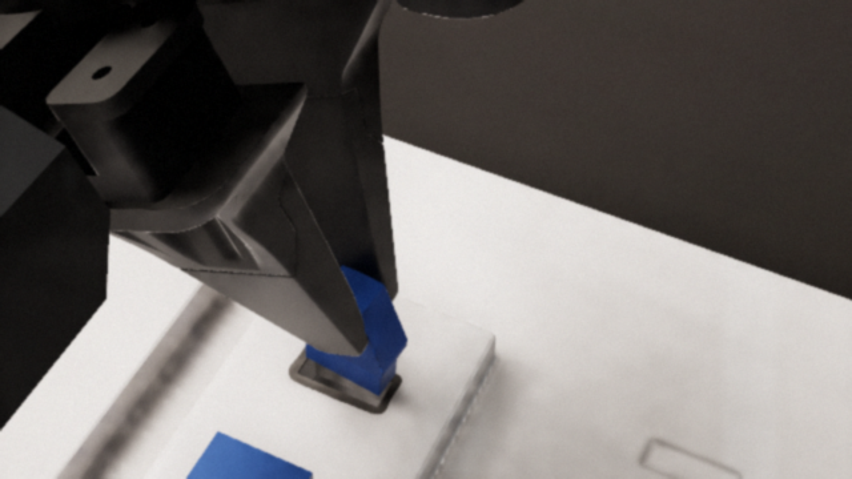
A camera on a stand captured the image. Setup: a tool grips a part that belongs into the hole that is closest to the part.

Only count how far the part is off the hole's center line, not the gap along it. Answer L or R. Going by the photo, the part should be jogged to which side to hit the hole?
L

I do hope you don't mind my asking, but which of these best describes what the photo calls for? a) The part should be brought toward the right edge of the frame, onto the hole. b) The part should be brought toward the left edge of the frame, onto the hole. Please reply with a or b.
b

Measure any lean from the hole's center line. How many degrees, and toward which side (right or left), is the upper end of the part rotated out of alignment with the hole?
2° to the right

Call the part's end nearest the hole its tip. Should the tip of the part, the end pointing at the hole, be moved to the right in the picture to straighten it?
Yes

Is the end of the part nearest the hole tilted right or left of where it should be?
left

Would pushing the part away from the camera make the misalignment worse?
Yes

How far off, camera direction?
1.4 mm too far from the camera.

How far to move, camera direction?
1.4 mm toward the camera.

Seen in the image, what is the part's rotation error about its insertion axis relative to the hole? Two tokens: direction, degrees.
clockwise 5

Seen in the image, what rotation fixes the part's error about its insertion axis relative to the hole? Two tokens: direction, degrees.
anticlockwise 5
